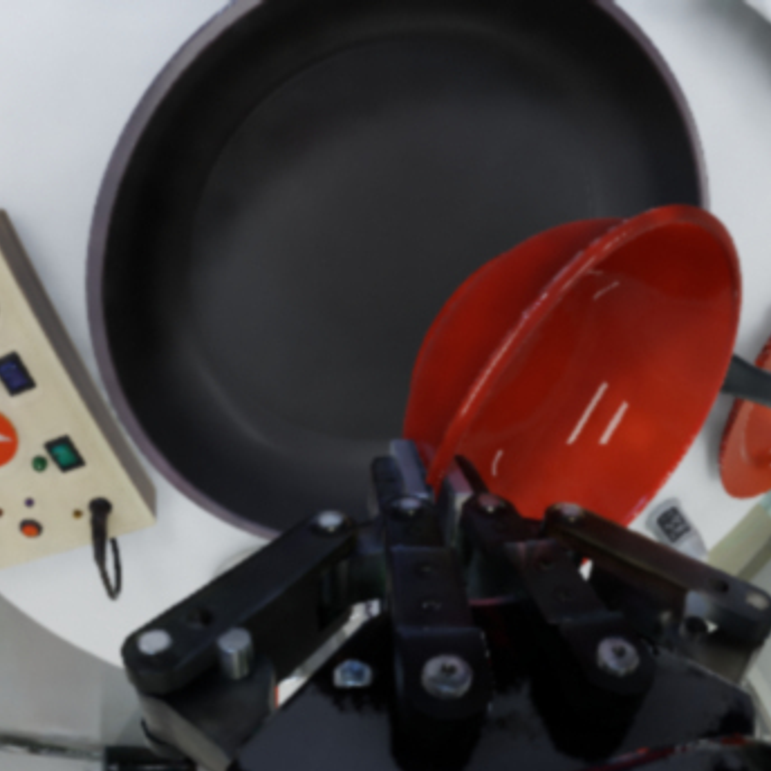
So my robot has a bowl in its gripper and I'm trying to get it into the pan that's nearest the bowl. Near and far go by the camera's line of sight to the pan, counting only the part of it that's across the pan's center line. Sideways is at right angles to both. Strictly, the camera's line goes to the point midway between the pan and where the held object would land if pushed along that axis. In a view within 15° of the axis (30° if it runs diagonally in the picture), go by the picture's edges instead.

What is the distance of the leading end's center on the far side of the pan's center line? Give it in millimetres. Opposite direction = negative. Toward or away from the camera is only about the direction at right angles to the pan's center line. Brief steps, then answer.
Leading end at (509, 359), pan at (461, 312)
Gap along the axis ≈ 38.2 mm
Pushed straight in, it lands at (469, 314)
Its miss has a component of 7.0 px farther from the camera
Scale that way ≈ 1.81 px/mm
Offset = 7.0 / 1.81 = 3.9 mm
=> 3.9

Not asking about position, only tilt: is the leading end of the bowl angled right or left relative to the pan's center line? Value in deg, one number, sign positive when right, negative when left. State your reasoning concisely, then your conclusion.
Leading end at (509, 359)
50 mm back along its center line: (601, 432)
If it were straight, that would be at (577, 438)
The difference has a component of 22.8 px right
At about 2.93 px/mm, that's 22.8 / 2.93 = 7.8 mm
Its tail end leans asin(7.8 / 50) = 9° that way, so its leading end points left
=> -9

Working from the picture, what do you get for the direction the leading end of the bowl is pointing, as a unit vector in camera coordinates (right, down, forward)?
[-0.37, -0.56, 0.74]

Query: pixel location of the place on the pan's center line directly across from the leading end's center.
(501, 356)
